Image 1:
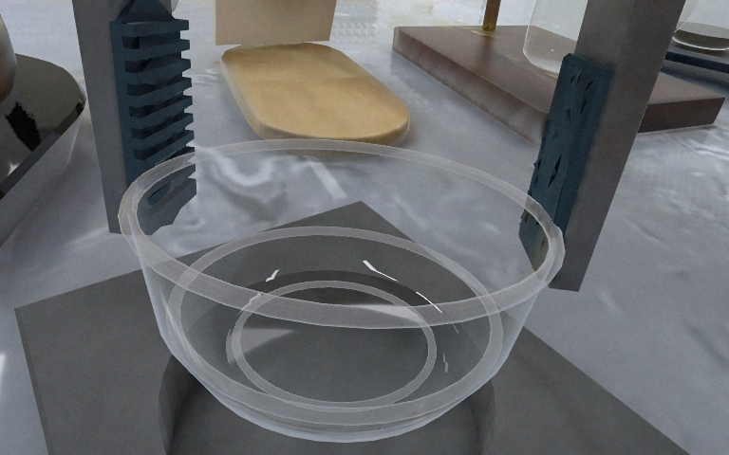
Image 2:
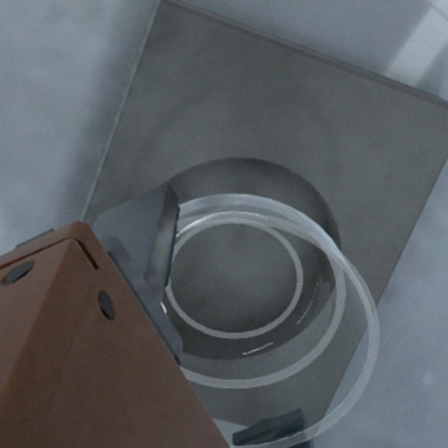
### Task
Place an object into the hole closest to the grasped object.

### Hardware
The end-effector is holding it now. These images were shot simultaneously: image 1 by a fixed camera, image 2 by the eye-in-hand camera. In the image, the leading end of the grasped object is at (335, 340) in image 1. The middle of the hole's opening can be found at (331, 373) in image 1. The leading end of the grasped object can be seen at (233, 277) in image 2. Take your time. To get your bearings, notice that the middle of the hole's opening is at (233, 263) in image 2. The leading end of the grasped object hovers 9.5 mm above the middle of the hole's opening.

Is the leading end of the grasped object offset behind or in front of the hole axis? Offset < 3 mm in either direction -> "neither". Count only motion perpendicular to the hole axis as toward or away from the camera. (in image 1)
neither
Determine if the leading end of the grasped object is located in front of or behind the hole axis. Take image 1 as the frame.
behind
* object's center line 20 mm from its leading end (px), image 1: (342, 264)
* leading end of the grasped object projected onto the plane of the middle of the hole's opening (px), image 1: (333, 368)
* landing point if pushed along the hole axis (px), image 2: (229, 264)
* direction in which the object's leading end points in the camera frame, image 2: [0.04, -0.35, 0.94]
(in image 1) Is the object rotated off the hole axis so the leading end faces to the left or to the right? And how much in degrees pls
1° left
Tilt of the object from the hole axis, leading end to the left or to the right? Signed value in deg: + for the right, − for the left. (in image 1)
-1
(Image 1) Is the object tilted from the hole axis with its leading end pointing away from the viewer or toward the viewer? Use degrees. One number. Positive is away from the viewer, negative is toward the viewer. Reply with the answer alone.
-9
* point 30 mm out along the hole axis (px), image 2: (247, 307)
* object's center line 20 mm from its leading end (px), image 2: (233, 312)
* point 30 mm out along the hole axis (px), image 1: (338, 275)
